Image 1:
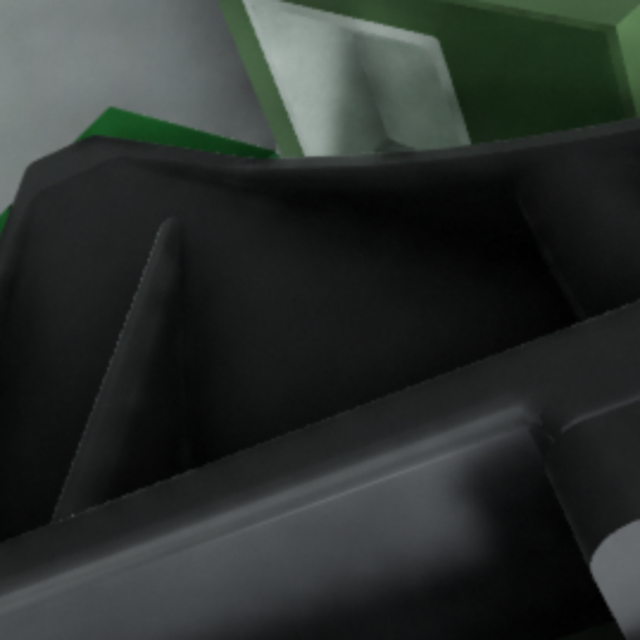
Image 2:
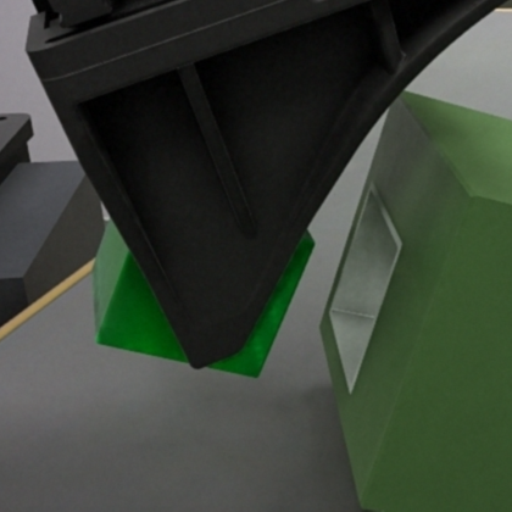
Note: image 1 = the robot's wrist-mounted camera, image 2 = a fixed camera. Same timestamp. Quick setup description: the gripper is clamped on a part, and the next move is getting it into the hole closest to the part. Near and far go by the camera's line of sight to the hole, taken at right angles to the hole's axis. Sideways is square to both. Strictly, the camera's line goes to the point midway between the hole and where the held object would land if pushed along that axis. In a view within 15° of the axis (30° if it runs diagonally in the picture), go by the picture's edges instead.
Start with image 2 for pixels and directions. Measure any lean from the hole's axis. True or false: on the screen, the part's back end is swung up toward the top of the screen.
True
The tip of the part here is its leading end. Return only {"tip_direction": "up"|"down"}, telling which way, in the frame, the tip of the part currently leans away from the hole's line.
{"tip_direction": "down"}
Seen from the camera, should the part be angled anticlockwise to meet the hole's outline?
No
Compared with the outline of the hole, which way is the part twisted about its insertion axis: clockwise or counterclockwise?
It's twisted counterclockwise.
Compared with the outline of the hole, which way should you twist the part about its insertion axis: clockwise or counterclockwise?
Twist it clockwise.
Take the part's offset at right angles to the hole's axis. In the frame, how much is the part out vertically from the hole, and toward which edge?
3.5 mm, toward the bottom edge
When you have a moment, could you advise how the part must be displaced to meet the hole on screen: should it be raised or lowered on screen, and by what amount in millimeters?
Raised, 3.5 mm
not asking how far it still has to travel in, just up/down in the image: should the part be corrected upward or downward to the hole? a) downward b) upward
b
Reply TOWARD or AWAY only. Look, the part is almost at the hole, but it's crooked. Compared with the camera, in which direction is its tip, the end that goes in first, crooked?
AWAY
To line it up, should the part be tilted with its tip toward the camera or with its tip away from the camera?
Tilt it 9° with its tip toward the camera.
